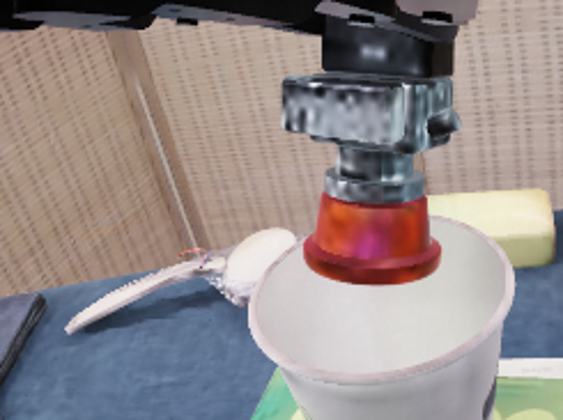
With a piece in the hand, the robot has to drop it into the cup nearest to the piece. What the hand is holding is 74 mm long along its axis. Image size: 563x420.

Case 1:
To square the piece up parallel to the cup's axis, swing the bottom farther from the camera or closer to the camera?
Farther
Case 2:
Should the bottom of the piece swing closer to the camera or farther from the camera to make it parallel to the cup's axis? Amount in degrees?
14° farther
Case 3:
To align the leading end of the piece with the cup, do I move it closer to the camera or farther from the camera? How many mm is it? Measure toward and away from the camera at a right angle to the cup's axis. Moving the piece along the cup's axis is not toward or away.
0.8 mm closer
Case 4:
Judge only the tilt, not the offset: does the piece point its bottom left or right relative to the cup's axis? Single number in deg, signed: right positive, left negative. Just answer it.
-13
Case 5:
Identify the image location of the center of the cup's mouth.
(379,284)
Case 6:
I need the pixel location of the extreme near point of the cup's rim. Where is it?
(396,369)
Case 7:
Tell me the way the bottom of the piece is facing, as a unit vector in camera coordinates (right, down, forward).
[-0.02, 0.89, 0.45]
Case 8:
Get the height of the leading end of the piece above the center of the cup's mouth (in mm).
7.0
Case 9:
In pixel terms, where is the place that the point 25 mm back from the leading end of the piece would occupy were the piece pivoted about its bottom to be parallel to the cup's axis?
(354,182)
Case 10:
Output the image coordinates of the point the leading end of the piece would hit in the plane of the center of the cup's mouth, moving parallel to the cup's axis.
(376,283)
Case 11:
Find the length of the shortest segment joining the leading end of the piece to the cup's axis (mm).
1.1
